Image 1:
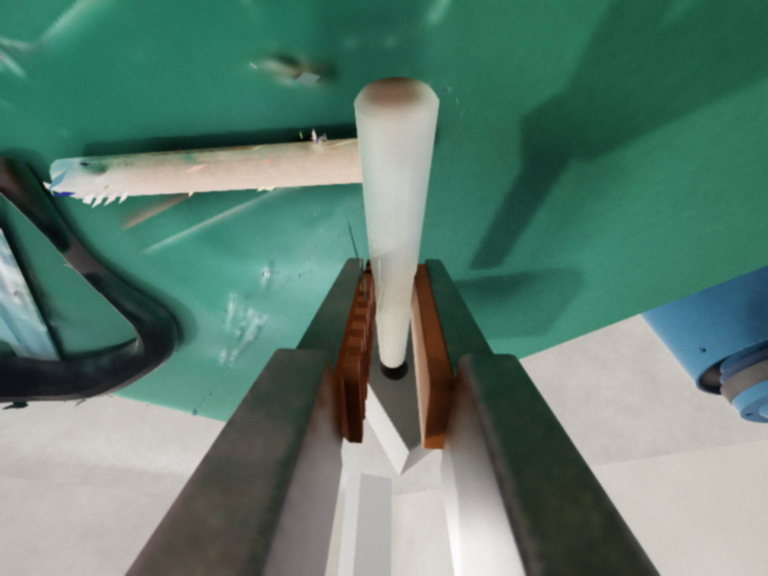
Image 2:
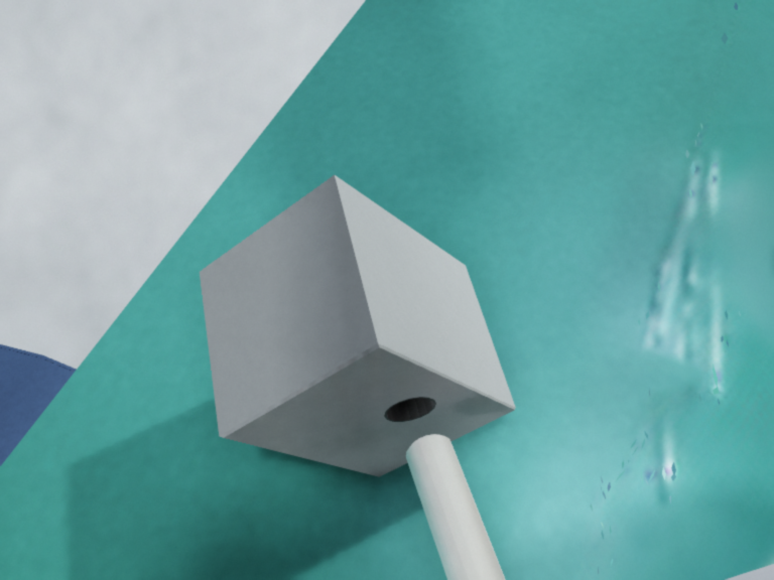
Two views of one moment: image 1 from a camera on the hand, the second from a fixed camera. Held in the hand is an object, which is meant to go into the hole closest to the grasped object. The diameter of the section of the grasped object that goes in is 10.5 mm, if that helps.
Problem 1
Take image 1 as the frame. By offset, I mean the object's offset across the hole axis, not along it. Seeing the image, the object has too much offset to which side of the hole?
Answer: The left

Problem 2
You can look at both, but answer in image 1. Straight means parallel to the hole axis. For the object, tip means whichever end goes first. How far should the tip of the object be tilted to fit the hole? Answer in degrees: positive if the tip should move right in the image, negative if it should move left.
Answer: -2°

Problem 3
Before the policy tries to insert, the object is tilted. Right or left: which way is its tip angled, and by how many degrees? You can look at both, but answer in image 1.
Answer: Right, 2 degrees

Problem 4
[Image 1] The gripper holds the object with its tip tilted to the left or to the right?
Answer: The tip is tilted to the right.

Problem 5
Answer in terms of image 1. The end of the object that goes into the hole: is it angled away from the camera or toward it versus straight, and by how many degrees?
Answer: Away from the camera, 12°

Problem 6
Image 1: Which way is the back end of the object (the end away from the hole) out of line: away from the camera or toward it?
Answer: Toward it

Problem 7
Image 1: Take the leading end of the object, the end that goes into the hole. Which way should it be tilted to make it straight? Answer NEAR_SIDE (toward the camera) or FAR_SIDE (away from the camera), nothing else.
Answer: NEAR_SIDE
